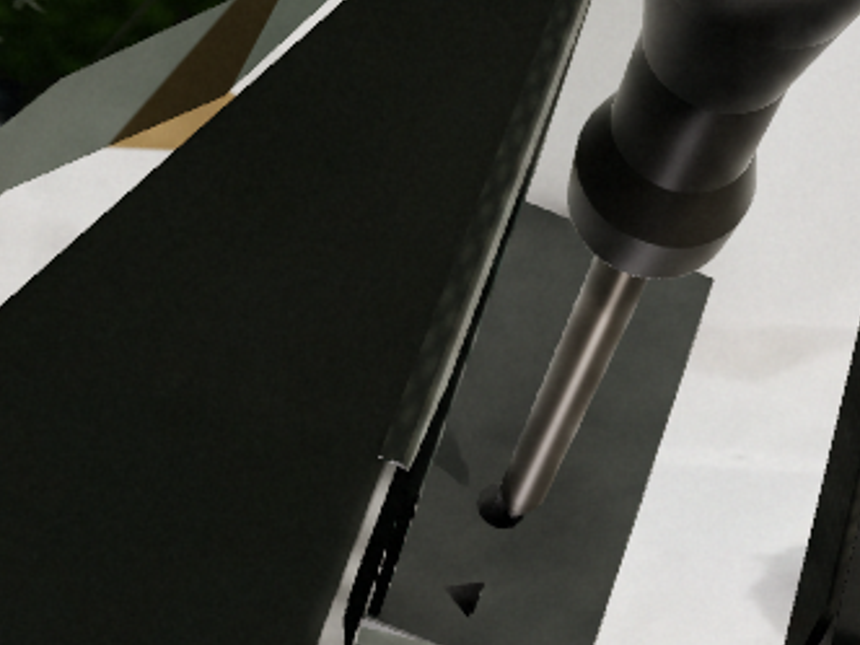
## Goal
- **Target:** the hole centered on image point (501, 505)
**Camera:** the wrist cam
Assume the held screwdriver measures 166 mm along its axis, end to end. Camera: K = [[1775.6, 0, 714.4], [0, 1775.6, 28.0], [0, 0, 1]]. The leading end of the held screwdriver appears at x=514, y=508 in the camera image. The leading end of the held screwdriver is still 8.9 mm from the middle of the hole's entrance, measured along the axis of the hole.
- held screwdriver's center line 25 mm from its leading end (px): x=547, y=434
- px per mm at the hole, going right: 7.6
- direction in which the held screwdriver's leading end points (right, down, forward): [-0.24, 0.56, 0.79]
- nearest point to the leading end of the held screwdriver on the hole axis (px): x=516, y=473
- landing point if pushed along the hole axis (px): x=499, y=540
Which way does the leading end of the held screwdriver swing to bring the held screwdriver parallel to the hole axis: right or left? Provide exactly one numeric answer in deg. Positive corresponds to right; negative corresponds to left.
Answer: -0.7
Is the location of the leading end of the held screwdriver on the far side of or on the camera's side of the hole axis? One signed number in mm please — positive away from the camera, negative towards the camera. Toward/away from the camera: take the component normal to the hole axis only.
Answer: -4.6
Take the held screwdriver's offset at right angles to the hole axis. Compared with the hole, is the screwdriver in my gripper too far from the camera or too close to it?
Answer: It's too close to the camera.
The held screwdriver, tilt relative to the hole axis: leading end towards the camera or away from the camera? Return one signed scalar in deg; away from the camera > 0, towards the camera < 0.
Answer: 8.0
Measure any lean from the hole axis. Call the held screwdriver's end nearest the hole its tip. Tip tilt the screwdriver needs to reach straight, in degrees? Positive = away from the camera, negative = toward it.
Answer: -8.0°
